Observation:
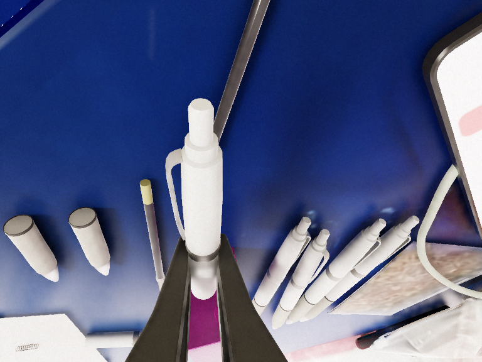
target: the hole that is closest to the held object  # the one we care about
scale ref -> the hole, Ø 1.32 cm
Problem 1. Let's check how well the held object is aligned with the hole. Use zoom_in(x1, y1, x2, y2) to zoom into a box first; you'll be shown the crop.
zoom_in(150, 210, 290, 350)
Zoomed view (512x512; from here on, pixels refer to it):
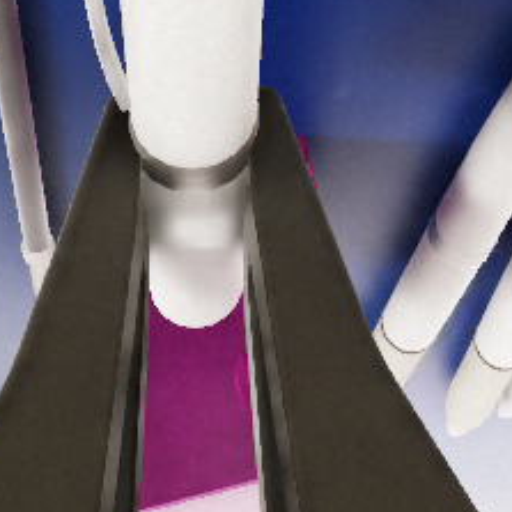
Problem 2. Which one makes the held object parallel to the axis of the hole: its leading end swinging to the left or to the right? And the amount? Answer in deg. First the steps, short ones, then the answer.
Leading end at (197, 280)
50 mm back along its center line: (190, 63)
If it were straight, that would be at (126, 29)
The difference has a component of 54.9 px to the right
At about 11.57 px/mm, that's 54.9 / 11.57 = 4.7 mm
Its rear end leans asin(4.7 / 50) = 5° that way, so its leading end points to the left
Answer: 5 degrees right
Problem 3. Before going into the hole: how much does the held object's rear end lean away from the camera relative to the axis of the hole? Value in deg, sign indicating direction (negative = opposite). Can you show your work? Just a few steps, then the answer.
Leading end at (197, 280)
50 mm back along its center line: (190, 63)
If it were straight, that would be at (126, 29)
The difference has a component of 44.8 px nearer to the camera
At about 9.0 px/mm, that's 44.8 / 9.0 = 5.0 mm
Its rear end leans asin(5.0 / 50) = 6° that way, so its leading end points further from the camera
Answer: -6
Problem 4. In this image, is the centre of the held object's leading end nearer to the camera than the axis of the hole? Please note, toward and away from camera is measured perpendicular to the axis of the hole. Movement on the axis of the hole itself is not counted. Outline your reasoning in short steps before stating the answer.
Leading end at (197, 280), hole at (281, 372)
Gap along the axis ≈ 26.9 mm
Pushed straight in, it lands at (221, 365)
Its miss has a component of 24.5 px further from the camera
Scale that way ≈ 7.19 px/mm
Offset = 24.5 / 7.19 = 3.4 mm
Answer: No
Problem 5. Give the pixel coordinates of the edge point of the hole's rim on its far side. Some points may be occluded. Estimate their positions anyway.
(270, 327)
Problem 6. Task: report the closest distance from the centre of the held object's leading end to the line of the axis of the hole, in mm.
8.6
